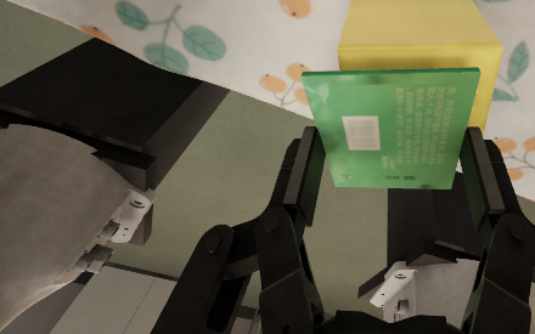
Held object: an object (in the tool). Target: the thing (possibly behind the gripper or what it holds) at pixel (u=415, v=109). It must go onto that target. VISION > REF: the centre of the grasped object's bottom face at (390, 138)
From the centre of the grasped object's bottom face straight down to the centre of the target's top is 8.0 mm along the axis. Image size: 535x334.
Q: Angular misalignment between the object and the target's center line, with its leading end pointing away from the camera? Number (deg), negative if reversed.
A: -7
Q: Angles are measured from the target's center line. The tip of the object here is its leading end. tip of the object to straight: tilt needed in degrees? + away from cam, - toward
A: +7°
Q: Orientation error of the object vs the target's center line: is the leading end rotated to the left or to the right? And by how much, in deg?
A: 0°
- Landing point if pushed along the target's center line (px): (390, 126)
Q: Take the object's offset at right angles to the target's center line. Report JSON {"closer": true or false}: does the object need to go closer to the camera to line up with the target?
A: {"closer": true}
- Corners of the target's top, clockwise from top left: (335, 49), (505, 46), (478, 156), (351, 154)
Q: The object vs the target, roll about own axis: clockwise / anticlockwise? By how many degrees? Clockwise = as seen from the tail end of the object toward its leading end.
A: 0°
